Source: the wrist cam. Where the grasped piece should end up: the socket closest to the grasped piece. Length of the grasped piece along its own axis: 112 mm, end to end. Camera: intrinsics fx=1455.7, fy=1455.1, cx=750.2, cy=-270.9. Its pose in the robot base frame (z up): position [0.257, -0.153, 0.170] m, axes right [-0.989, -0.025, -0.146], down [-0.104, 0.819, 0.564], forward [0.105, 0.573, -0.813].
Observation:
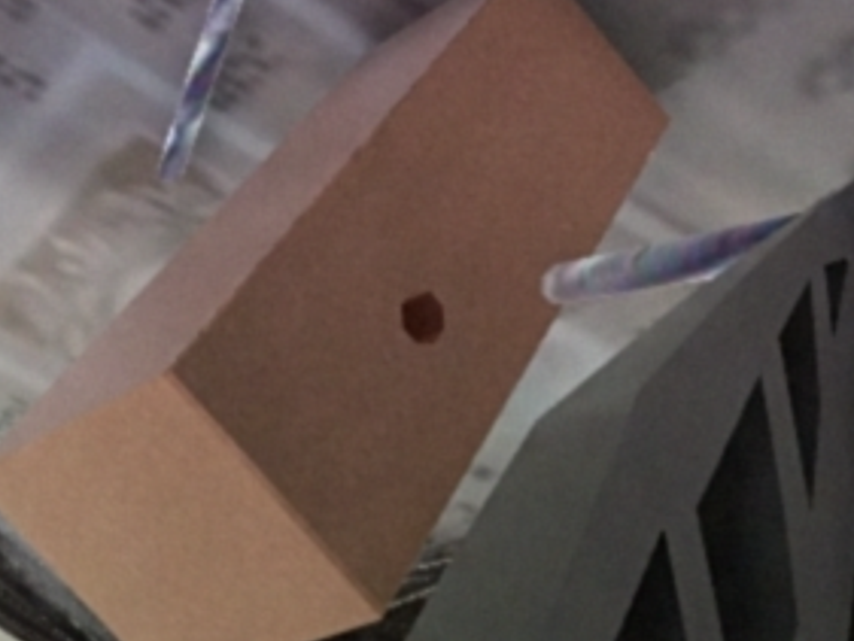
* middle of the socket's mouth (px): [423, 316]
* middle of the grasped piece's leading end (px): [558, 284]
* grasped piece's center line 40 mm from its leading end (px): [741, 249]
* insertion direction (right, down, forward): [-0.73, 0.49, 0.47]
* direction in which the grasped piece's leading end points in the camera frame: [-0.57, 0.37, 0.73]
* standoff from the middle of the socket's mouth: 21.5 mm
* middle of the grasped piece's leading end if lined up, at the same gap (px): [533, 264]
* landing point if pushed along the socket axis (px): [447, 335]

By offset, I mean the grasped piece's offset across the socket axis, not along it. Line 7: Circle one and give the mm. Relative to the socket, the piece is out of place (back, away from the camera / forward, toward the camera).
Back, away from the camera, 2.8 mm

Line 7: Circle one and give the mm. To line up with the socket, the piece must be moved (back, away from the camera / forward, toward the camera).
Forward, toward the camera, 2.8 mm

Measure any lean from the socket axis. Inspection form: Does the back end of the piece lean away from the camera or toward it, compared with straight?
The back end leans 18.1° toward the camera.

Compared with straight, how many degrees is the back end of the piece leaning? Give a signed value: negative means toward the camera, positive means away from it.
-18.1°

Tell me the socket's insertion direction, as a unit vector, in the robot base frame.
[0.72, 0.69, 0.00]

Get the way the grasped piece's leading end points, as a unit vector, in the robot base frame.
[0.60, 0.74, -0.30]

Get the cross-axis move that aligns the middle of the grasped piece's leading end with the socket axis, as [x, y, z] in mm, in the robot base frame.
[3.1, -3.2, -0.1]

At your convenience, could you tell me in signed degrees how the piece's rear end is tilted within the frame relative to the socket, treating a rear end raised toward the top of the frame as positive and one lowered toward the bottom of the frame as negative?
-6.1°

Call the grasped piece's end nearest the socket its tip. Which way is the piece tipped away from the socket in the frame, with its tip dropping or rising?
rising
